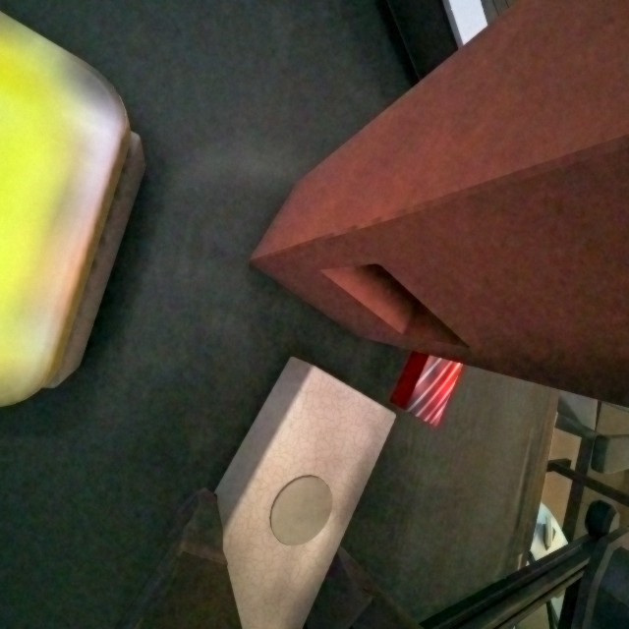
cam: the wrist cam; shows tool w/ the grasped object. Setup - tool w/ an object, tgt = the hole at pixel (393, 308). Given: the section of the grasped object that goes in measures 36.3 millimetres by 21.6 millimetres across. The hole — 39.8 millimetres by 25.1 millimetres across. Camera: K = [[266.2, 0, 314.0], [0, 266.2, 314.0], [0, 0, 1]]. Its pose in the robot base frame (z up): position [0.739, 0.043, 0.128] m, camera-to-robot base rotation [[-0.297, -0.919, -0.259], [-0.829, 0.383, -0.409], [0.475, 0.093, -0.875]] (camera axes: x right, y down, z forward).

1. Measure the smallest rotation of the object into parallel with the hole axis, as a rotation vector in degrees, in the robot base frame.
[-2, -1, 2]
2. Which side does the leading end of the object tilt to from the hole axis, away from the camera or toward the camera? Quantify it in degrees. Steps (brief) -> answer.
If it were straight, the object would be seen about 91° from end-on
It's seen about 88° from end-on
Its tail end leans 91 - 88 = 3° toward the camera, so its leading end points away from the camera
Answer: Away, 3 deg
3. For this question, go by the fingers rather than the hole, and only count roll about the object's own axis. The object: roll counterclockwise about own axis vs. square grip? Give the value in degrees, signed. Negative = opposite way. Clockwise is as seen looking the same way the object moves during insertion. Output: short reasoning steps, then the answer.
Across its leading end, its midline runs from (300, 359) to (378, 405)
Square in the fingers, that would run from (302, 360) to (375, 403)
So it's rolled about 6° counterclockwise
Answer: 6
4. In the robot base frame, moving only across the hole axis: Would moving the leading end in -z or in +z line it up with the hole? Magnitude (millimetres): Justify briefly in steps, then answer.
Move right ≈ 3.6 mm, along [-0.60, -0.46, 0.65]
Move away from the camera ≈ -23.1 mm, along [-0.51, -0.40, -0.76]
z: 3.6 × 0.65 + -23.1 × -0.76 = 19.9 mm
Answer: +z, 19.9 mm
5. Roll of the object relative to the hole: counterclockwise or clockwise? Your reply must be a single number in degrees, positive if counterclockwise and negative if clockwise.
8
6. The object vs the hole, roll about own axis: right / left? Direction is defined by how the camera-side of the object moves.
Left
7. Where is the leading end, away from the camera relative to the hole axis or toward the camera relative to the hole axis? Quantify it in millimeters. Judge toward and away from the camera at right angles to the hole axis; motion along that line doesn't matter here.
Away, 23.1 mm
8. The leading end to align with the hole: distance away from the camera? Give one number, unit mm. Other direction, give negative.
-23.1
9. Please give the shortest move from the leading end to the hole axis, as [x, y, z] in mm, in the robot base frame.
[9.8, 7.5, 19.9]
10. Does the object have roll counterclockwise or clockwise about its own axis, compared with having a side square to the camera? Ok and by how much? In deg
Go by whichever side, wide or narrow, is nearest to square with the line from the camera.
Clockwise, 32 deg
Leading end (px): (342, 383)
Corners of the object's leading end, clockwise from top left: (290, 355), (313, 364), (398, 414), (362, 397)
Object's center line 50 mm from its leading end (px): (268, 530)
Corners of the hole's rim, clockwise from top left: (318, 269), (378, 263), (471, 348), (401, 333)
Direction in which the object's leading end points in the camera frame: [0.48, -0.85, 0.21]
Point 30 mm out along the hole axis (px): (344, 407)
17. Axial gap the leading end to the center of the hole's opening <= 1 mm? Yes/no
No
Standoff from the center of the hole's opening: 25.2 mm
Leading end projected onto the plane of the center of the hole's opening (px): (373, 321)
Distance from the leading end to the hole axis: 23.4 mm
